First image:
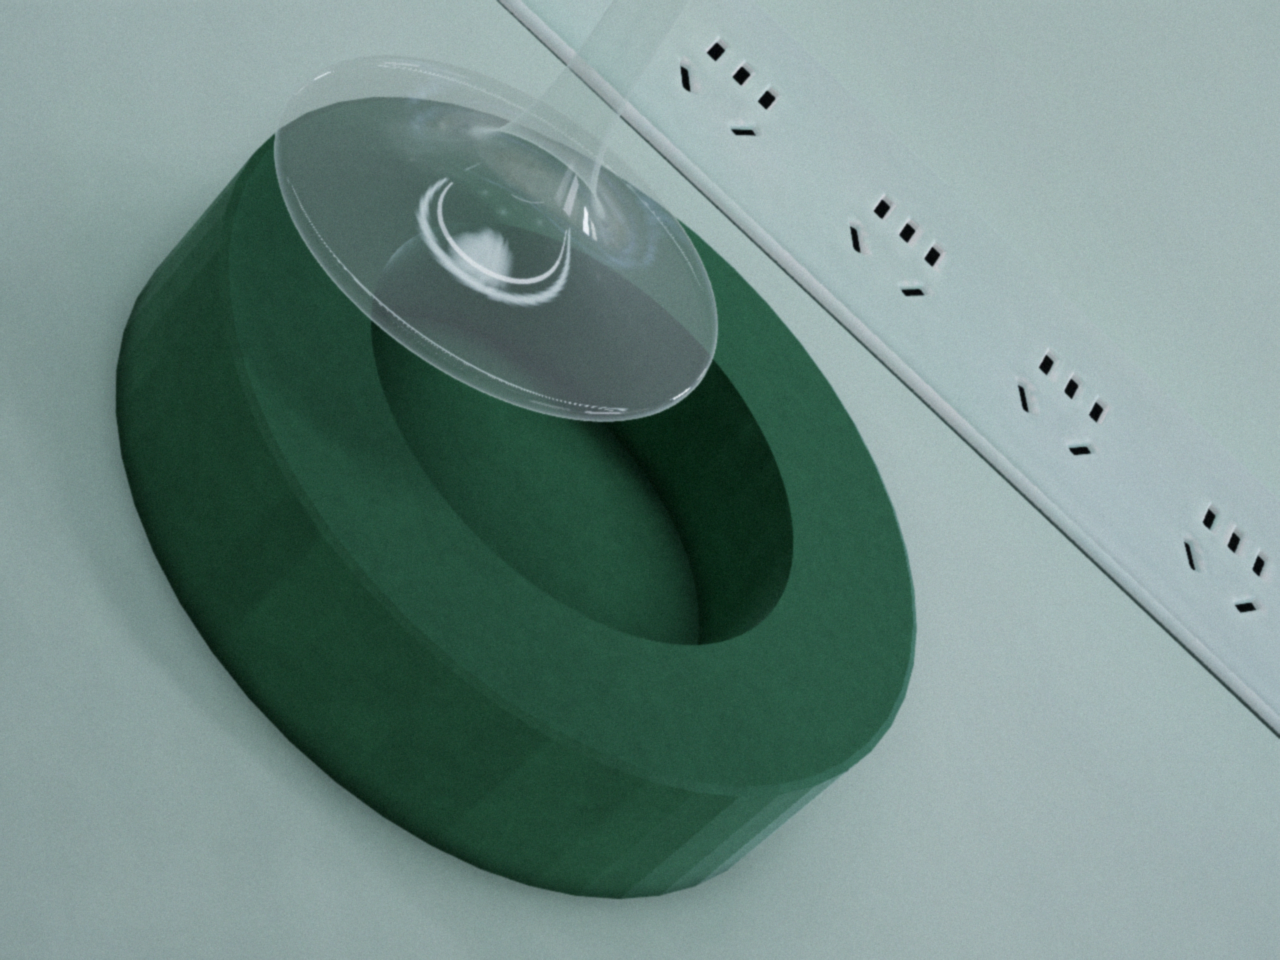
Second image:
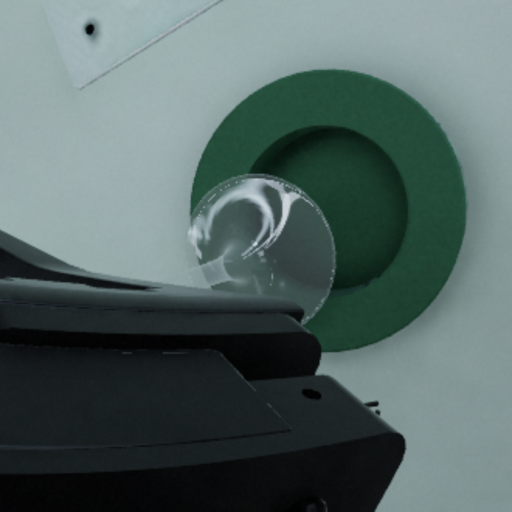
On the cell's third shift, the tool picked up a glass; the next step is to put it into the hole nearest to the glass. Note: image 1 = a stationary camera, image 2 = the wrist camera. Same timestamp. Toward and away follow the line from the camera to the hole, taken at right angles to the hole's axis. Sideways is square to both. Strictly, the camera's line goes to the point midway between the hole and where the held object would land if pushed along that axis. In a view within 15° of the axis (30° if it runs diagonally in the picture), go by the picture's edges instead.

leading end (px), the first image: (496, 241)
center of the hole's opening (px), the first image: (589, 427)
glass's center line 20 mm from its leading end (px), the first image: (565, 136)
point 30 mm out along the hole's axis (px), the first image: (718, 298)
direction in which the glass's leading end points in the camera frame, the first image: [-0.49, 0.66, 0.57]
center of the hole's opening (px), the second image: (320, 212)
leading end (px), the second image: (258, 256)
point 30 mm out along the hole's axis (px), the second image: (301, 218)
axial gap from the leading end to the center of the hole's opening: 16 mm
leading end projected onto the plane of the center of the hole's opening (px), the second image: (270, 251)
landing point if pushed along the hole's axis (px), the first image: (432, 310)

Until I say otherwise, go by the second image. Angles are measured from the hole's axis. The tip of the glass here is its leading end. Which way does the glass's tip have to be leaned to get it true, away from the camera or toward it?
Away

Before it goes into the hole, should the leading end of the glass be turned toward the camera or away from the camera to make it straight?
away

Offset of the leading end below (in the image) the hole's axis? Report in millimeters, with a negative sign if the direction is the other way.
9

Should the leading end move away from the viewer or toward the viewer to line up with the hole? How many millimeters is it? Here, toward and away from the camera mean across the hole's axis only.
26 mm toward

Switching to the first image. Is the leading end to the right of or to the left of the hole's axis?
left
